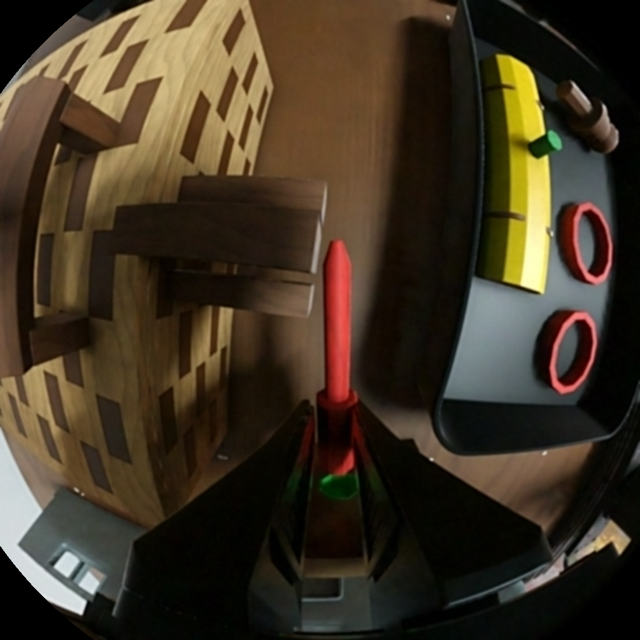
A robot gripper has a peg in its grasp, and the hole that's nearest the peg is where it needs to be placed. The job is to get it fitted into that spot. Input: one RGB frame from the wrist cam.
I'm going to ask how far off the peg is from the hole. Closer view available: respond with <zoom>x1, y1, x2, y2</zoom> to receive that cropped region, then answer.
<zoom>230, 320, 430, 520</zoom>
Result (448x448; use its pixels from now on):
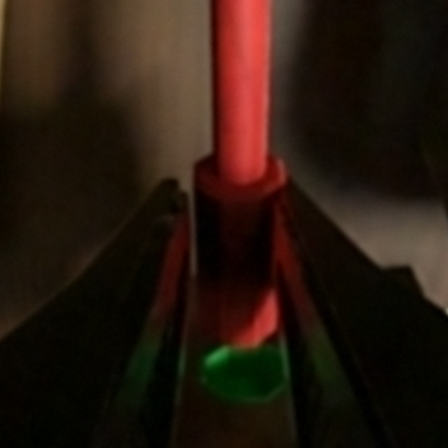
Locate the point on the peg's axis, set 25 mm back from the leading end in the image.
[237, 223]
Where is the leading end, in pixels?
[236, 321]
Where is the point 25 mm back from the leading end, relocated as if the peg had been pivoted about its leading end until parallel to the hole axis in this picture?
[238, 208]
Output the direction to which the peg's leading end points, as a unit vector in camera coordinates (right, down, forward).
[0.02, 0.95, 0.32]
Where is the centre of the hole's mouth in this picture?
[245, 369]
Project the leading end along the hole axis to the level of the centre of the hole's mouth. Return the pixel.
[234, 370]
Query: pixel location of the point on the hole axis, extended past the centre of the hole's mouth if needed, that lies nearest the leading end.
[247, 320]
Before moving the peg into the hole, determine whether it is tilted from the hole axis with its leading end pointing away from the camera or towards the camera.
Away
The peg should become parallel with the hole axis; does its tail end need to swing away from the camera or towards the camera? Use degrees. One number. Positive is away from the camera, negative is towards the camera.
10
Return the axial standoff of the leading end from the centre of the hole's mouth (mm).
13 mm
